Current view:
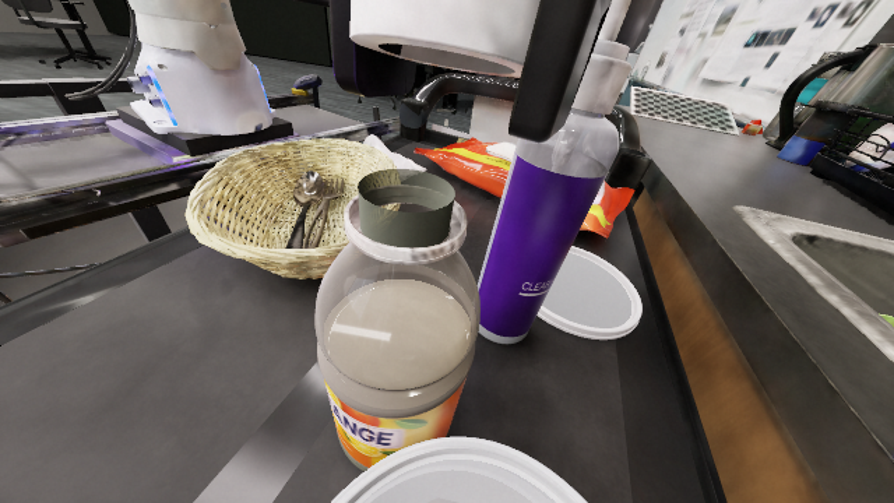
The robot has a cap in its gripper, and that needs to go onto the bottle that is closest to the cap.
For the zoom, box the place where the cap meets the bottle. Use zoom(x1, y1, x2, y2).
zoom(260, 0, 700, 440)
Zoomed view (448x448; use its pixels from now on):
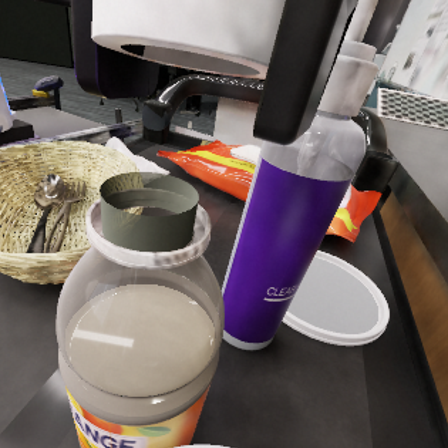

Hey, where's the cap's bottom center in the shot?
[191, 62]

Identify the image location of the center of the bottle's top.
[151, 215]

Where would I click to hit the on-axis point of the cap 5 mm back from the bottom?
[195, 28]

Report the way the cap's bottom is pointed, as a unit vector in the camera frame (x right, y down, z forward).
[-0.16, 0.86, 0.48]

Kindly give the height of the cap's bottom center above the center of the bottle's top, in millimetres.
37.4 mm

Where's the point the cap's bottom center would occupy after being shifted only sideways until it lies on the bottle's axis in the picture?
[161, 54]

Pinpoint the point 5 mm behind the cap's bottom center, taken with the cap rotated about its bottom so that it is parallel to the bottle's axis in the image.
[195, 27]

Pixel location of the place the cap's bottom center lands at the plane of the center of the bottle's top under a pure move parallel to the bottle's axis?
[172, 231]

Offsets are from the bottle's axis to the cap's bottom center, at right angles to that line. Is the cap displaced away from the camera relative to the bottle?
No

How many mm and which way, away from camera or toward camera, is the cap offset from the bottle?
7.4 mm toward the camera.

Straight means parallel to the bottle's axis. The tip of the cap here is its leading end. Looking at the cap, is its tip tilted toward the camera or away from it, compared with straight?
toward

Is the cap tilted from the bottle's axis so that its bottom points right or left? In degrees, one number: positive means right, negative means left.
-2
